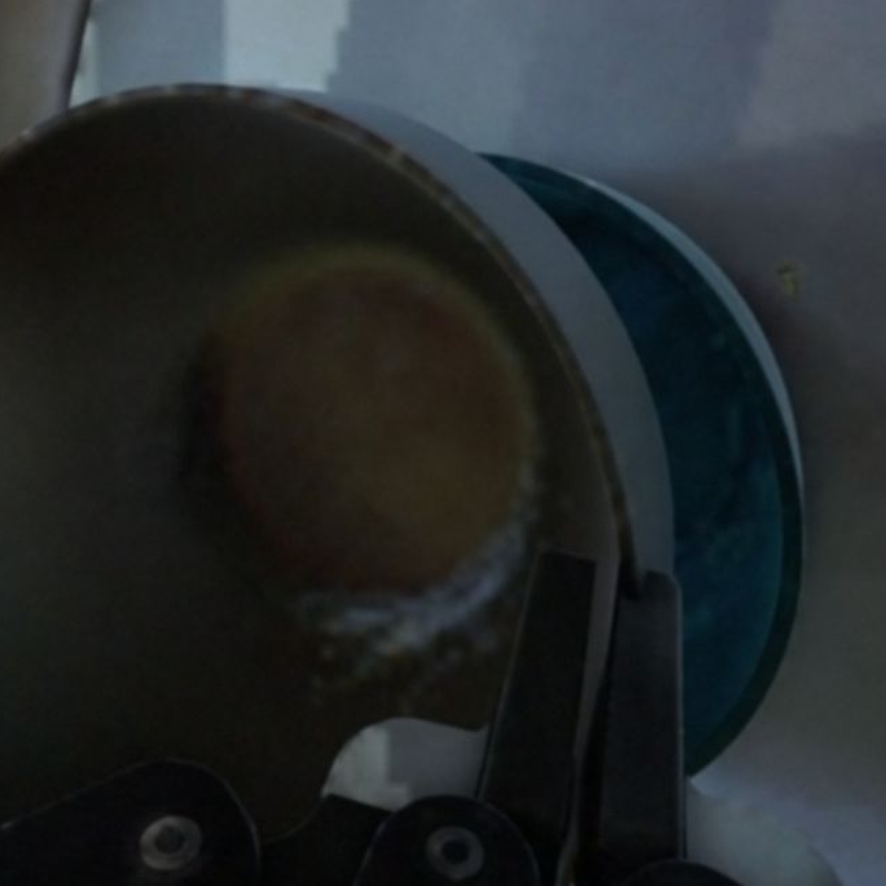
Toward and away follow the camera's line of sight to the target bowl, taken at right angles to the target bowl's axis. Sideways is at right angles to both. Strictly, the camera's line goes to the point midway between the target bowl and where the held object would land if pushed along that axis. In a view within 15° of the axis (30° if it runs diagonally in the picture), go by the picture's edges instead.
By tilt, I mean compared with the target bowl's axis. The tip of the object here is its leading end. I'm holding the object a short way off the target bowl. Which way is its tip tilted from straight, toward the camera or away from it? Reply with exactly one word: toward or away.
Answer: away
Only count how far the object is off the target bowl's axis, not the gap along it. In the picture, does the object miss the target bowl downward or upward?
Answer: It misses upward in the picture.
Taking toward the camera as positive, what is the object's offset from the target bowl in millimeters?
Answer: -7.8 mm
